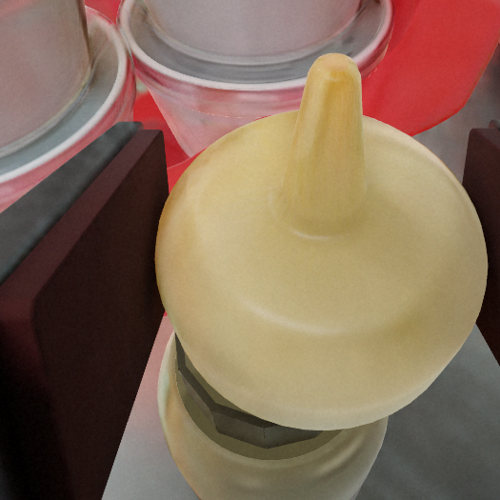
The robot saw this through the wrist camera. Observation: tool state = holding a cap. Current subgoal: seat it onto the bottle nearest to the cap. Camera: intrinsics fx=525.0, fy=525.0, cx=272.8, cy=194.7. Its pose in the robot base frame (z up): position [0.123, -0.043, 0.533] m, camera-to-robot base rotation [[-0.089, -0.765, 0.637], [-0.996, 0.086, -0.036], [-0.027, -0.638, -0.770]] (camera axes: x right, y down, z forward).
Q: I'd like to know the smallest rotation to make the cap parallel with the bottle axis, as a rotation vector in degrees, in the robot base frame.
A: [0, 5, 0]
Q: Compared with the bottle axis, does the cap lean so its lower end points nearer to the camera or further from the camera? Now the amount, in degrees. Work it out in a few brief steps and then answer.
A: If it were straight, the cap would be seen about 31° from end-on
It's seen about 25° from end-on
Its back end leans 31 - 25 = 6° nearer to the camera, so its lower end points further from the camera
So: 6° further
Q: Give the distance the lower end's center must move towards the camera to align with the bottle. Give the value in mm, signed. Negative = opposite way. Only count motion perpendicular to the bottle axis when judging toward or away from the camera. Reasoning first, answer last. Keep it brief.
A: Lower end at [314, 277], bottle at [270, 325]
Gap along the axis ≈ 24.0 mm
Pushed straight on, it lands at [310, 345]
Its miss has a component of 20.4 px nearer to the camera
Scale that way ≈ 5.06 px/mm
Offset = 20.4 / 5.06 = 4.0 mm
So: -4.0
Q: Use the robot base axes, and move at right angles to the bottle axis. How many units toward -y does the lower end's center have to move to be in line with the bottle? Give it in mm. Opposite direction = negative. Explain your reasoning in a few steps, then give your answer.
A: Move to the right ≈ -7.4 mm, along [-0.10, -0.99, 0.00]
Move further from the camera ≈ 4.0 mm, along [0.99, -0.10, 0.00]
y: -7.4 × -0.99 + 4.0 × -0.1 = 6.9 mm
So: -6.9
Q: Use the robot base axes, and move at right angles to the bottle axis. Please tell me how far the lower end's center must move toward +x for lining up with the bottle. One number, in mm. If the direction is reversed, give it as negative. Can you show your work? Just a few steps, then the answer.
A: Move to the right ≈ -7.4 mm, along [-0.10, -0.99, 0.00]
Move further from the camera ≈ 4.0 mm, along [0.99, -0.10, 0.00]
x: -7.4 × -0.1 + 4.0 × 0.99 = 4.7 mm
So: 4.7
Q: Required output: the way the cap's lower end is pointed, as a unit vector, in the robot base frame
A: [0.09, 0.00, -1.00]
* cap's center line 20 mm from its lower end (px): [321, 203]
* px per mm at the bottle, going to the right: 5.3
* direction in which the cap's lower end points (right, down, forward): [0.02, 0.56, 0.83]
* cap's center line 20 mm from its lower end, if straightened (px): [320, 190]
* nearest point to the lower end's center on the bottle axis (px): [264, 255]
